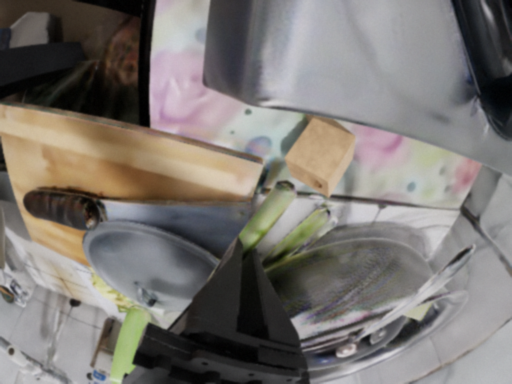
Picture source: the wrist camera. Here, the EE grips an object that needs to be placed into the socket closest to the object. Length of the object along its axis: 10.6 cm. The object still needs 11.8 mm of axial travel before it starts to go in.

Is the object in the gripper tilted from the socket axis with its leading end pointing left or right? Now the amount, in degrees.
Right, 1 degree
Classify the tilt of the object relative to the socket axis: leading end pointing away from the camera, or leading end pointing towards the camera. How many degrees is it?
Towards, 15 degrees
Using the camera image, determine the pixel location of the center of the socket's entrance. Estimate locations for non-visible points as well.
(312, 180)
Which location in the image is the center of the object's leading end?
(291, 182)
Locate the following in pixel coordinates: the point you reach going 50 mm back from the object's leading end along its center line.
(247, 242)
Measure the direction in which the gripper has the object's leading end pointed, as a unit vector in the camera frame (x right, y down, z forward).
[0.57, -0.81, -0.14]
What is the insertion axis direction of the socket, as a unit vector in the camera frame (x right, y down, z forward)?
[0.58, -0.80, 0.12]
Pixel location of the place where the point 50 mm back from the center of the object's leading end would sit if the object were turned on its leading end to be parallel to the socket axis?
(245, 246)
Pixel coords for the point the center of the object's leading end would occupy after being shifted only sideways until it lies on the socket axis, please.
(302, 194)
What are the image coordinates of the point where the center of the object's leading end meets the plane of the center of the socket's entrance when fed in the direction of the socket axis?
(301, 168)
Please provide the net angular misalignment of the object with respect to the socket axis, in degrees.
15 degrees
